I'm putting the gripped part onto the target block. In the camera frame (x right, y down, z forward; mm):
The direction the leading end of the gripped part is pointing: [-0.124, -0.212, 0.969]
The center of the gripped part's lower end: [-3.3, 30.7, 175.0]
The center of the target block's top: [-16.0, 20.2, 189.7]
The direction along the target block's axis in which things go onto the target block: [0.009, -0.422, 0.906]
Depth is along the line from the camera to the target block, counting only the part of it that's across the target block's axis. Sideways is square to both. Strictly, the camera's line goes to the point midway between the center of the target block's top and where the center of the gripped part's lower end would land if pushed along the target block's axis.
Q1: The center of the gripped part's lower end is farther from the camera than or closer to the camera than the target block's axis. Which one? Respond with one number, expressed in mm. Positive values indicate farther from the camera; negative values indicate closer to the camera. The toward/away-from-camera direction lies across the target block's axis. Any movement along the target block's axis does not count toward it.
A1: 2

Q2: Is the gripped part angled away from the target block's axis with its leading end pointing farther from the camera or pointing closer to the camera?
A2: Farther

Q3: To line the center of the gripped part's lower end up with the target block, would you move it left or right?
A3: Left

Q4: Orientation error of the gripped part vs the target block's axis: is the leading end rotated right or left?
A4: Left
